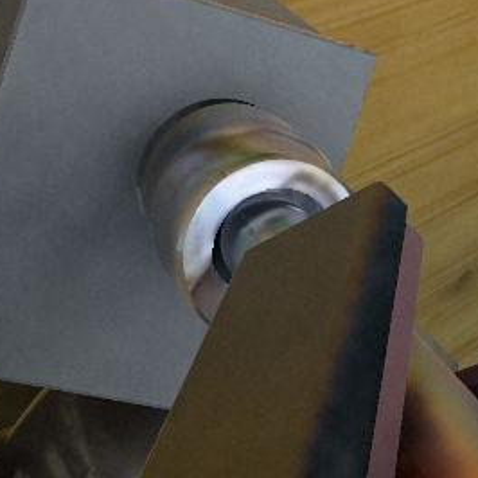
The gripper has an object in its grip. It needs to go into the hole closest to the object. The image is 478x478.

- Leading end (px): [227, 186]
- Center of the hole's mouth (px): [219, 179]
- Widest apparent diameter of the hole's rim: 166 px
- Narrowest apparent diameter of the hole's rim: 155 px
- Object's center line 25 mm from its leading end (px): [258, 228]
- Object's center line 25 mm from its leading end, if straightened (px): [256, 230]
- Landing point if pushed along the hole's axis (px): [216, 170]
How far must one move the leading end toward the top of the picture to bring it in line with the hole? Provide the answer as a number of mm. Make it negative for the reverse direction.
-1.8
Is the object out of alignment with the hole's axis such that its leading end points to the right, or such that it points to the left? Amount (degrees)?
0.7° left
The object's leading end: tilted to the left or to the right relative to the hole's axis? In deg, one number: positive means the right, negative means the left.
-0.7
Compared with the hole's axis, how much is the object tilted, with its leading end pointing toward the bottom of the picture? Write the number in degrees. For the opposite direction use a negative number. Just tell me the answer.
0.8
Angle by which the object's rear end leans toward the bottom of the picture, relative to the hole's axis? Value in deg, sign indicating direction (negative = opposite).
-0.8
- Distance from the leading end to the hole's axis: 1.9 mm
